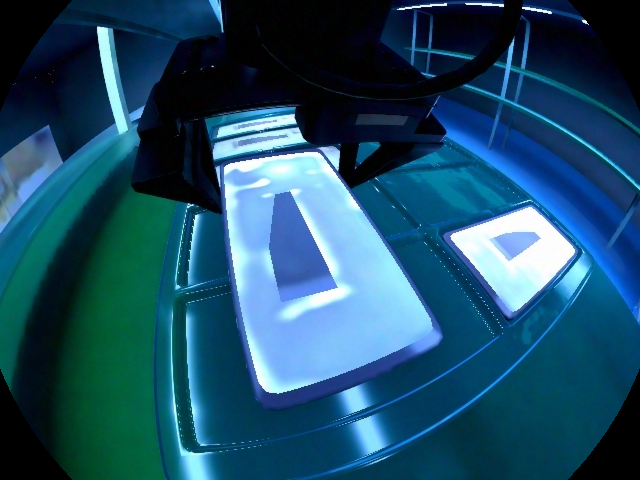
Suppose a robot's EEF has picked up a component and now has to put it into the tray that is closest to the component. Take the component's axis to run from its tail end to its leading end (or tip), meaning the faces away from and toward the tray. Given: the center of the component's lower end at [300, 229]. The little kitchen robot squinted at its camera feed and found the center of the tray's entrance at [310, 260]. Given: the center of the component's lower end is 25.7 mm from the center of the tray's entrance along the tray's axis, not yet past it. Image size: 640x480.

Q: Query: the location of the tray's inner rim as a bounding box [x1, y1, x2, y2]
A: [189, 172, 501, 450]

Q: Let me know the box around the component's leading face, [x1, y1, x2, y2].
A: [220, 151, 443, 415]

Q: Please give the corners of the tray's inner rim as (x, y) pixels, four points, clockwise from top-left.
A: [191, 207], [366, 172], [501, 335], [189, 450]

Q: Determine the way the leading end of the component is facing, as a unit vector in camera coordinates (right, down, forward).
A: [-0.08, 0.66, 0.75]

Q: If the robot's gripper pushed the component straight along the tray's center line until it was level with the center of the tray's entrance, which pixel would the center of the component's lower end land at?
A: [303, 259]

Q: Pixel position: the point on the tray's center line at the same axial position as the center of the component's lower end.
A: [308, 230]

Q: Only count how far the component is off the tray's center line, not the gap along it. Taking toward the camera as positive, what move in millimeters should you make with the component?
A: 1.6 mm

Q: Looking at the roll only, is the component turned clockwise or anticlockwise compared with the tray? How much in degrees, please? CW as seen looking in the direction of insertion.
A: anticlockwise, 2 degrees

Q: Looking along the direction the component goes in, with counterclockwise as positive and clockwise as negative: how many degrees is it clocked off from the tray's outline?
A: 2°

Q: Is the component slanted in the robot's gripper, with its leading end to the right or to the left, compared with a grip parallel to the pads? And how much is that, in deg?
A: Can't tell exactly from this view: somewhere between 11 degrees left and 19 degrees right. I'd look again from closer, or from another side.

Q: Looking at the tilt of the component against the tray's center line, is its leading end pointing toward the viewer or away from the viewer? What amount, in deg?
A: away, 5 degrees

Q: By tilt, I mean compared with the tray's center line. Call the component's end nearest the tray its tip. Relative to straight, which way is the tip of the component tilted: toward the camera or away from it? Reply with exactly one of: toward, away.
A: away

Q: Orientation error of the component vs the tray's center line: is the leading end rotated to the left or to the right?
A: left

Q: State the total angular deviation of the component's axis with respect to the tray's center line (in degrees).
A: 7 degrees
